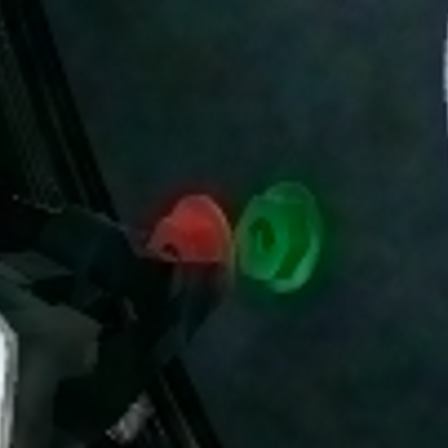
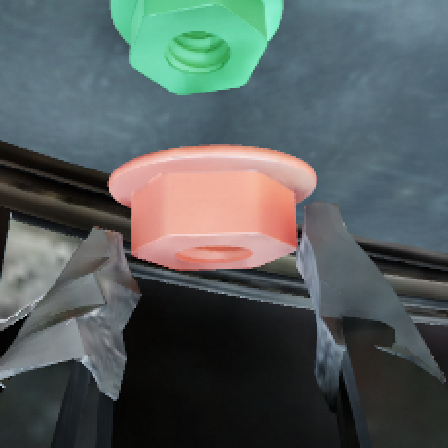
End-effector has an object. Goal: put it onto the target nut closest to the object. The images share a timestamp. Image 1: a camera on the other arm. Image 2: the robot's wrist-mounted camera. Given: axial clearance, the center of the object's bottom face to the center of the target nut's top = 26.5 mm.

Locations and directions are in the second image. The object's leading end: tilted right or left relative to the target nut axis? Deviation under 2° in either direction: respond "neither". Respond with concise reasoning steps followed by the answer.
Leading end at [212, 181]
10 mm back along its center line: [213, 238]
If it were straight, that would be at [213, 233]
The difference has a component of 0.4 px right
At about 6.27 px/mm, that's 0.4 / 6.27 = 0.1 mm
Its back end leans asin(0.1 / 10) = 1° that way, so its leading end points left
Answer: neither
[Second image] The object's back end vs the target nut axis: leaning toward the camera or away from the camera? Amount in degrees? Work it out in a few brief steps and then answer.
Leading end at [212, 181]
10 mm back along its center line: [213, 238]
If it were straight, that would be at [213, 233]
The difference has a component of 6.0 px away from the camera
At about 2.8 px/mm, that's 6.0 / 2.8 = 2.1 mm
Its back end leans asin(2.1 / 10) = 12° that way, so its leading end points toward the camera
Answer: Away, 12°
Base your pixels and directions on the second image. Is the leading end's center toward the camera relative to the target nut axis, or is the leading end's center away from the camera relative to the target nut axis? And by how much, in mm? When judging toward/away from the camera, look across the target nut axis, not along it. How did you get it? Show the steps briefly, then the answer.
The second image: leading end at [212, 181], target nut at [196, 54]
The first image: leading end at [203, 252], target nut at [260, 238]
Let g be the gap along the axis, d the offset away from the second image's camera, and s the offset to the right in the second image
s ≈ 2.4 mm
In the second image it looks 21.3 mm out along the axis: 0.75 g + 0.66 d - 0.01 s = 21.3
In the first image it looks 2.9 mm across the axis (down is positive): 0.92 d + 0.4 s = 2.9
Solving: g = 26.6 mm, d = 2.1 mm
Answer: Away, 2.1 mm
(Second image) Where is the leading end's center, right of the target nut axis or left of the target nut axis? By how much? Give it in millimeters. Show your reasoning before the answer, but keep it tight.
Leading end at [212, 181], target nut at [196, 54]
Gap along the axis ≈ 26.5 mm
Pushed straight on, it lands at [209, 61]
Its miss has a component of 12.7 px right
Scale that way ≈ 5.31 px/mm
Offset = 12.7 / 5.31 = 2.4 mm
Answer: Right, 2.4 mm
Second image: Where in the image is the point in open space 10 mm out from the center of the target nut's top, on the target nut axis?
[197, 96]
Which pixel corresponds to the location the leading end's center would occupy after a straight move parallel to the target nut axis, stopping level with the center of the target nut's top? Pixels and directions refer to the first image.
[262, 248]
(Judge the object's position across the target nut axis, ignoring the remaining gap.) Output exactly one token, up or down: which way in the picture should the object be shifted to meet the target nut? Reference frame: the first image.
up
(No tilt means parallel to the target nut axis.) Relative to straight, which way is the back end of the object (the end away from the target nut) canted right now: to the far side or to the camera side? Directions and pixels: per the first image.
Far side
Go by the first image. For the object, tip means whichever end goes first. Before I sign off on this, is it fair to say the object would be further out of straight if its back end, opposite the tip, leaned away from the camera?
Yes
